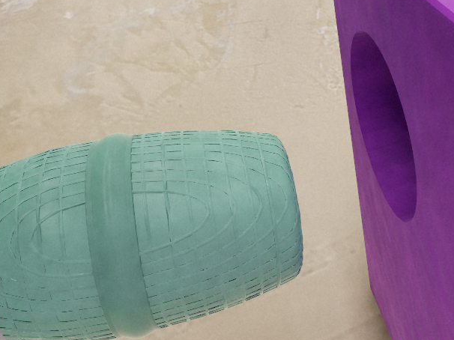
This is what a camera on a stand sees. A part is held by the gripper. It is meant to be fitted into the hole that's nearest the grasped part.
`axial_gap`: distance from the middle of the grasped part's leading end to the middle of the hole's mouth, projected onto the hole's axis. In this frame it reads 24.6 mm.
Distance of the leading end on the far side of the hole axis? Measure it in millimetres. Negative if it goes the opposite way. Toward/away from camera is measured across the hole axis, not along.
8.0
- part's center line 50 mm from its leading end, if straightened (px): (80, 261)
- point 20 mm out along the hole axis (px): (300, 147)
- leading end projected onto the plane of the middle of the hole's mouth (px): (385, 177)
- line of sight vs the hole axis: 77 degrees
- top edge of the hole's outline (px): (354, 33)
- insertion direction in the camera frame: [0.95, -0.24, 0.21]
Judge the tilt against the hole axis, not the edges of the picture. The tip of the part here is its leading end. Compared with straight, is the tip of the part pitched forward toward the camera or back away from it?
The tip is pitched back away from the camera.
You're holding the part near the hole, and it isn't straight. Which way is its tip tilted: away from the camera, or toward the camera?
away
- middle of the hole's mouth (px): (379, 127)
